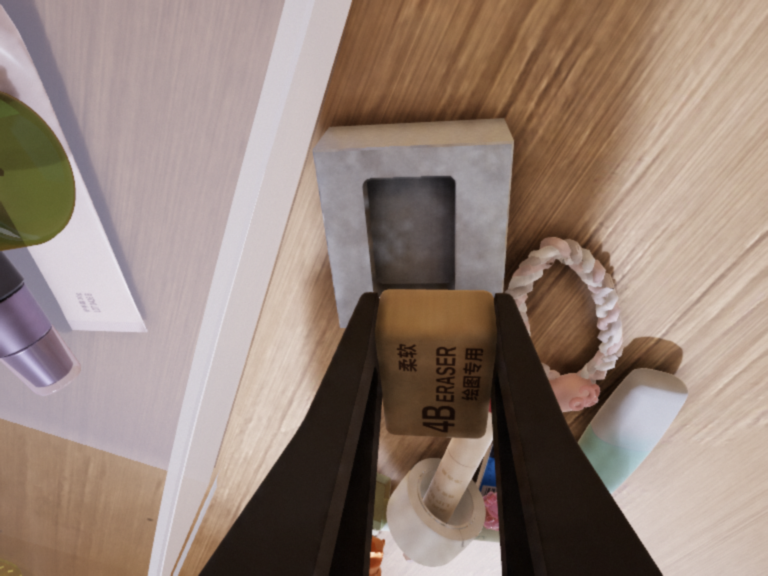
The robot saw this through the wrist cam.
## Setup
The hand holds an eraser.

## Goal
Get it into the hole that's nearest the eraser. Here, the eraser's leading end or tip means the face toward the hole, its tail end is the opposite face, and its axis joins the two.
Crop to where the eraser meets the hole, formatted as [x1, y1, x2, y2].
[250, 90, 640, 480]
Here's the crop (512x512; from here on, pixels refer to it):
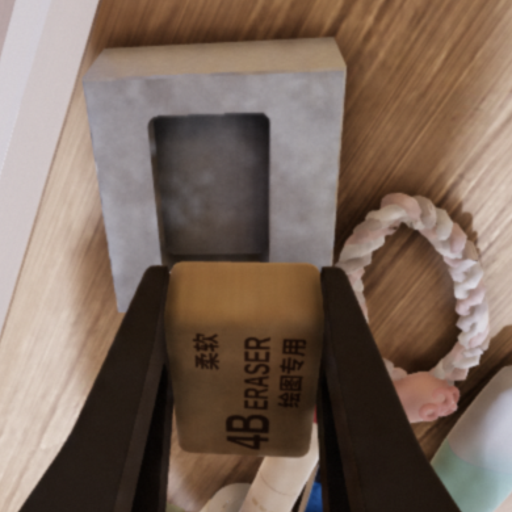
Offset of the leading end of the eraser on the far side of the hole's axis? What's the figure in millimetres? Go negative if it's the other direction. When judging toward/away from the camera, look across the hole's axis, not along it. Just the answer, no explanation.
9
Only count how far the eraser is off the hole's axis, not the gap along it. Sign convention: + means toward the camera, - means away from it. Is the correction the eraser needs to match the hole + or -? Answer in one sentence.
The correction is +.
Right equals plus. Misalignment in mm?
8 mm
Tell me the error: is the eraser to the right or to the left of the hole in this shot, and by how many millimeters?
To the right, 8 millimeters
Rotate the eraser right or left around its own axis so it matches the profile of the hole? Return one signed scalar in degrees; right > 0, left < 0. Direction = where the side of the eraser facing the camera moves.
-1
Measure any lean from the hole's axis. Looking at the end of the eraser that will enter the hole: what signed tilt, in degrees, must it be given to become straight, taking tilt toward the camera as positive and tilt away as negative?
-9°
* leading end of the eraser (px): [244, 336]
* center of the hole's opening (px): [211, 199]
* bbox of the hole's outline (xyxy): [146, 111, 270, 272]
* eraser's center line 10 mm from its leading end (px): [243, 379]
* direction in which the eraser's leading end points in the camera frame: [0.10, -0.66, 0.74]
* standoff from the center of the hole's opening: 36 mm
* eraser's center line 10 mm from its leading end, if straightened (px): [243, 373]
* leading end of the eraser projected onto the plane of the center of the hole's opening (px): [245, 235]
